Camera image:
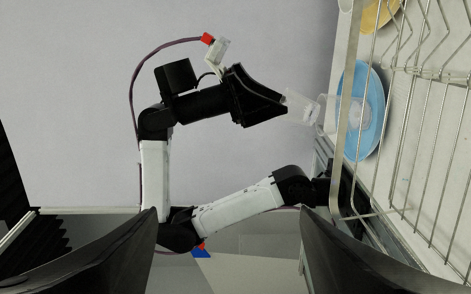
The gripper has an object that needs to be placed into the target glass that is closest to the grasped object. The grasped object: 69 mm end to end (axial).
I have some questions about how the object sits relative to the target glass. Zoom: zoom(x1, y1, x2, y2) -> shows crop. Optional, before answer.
zoom(250, 60, 350, 160)
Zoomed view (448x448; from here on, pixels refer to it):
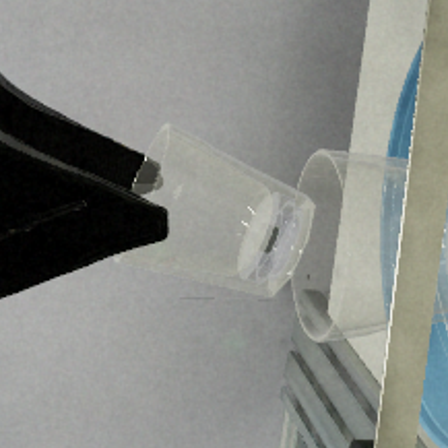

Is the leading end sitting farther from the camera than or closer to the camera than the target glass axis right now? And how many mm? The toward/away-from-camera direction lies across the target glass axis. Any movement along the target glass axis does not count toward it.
Hard to tell from this view: probably between 8.0 mm closer and 4.0 mm farther. A closer look or another angle would help.

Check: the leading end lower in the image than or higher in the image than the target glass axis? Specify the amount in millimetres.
0.2 mm lower
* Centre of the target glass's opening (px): (317, 246)
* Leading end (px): (290, 247)
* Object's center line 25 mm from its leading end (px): (236, 227)
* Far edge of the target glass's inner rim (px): (291, 246)
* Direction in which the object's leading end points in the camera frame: [0.94, 0.33, 0.05]
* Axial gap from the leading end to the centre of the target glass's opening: 11.2 mm
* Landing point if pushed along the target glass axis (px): (316, 246)
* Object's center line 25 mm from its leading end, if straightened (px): (232, 247)
